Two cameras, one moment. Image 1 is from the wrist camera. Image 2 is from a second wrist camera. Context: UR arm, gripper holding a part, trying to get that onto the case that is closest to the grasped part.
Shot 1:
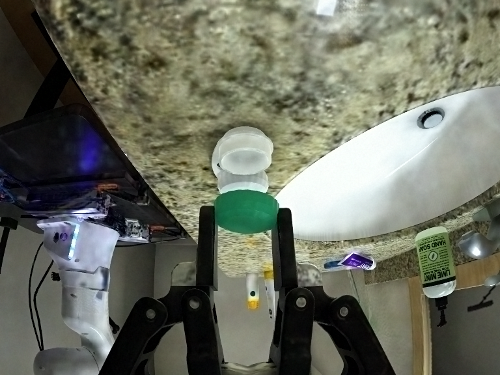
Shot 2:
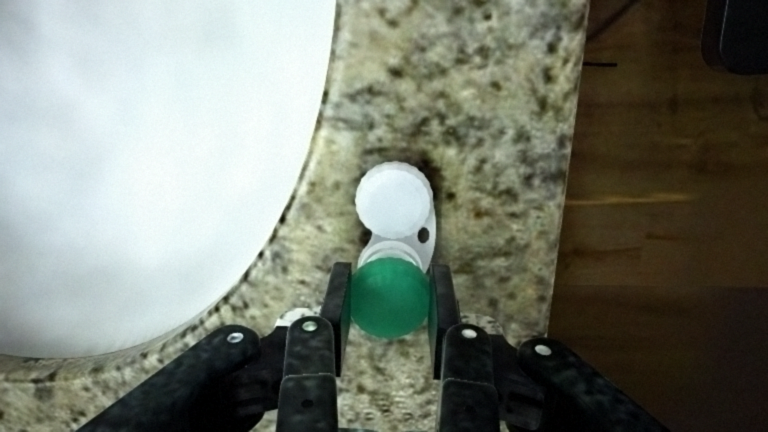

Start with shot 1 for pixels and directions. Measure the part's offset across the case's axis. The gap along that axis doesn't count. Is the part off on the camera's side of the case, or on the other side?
the other side

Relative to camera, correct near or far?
Near

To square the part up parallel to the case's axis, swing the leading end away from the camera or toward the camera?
Toward

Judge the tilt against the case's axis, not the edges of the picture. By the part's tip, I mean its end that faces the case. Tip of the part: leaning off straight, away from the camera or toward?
Away

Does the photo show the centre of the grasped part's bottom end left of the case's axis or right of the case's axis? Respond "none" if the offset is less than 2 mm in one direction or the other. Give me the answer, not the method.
none

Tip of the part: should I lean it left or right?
Left.

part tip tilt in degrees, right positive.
4
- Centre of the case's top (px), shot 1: [245, 162]
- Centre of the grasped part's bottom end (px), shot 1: [246, 205]
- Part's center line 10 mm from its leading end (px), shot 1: [245, 224]
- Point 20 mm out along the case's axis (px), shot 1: [246, 199]
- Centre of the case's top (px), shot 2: [390, 276]
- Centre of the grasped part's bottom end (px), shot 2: [388, 292]
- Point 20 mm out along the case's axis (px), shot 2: [389, 299]
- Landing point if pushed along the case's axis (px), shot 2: [390, 267]
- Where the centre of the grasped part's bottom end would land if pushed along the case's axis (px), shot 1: [245, 166]
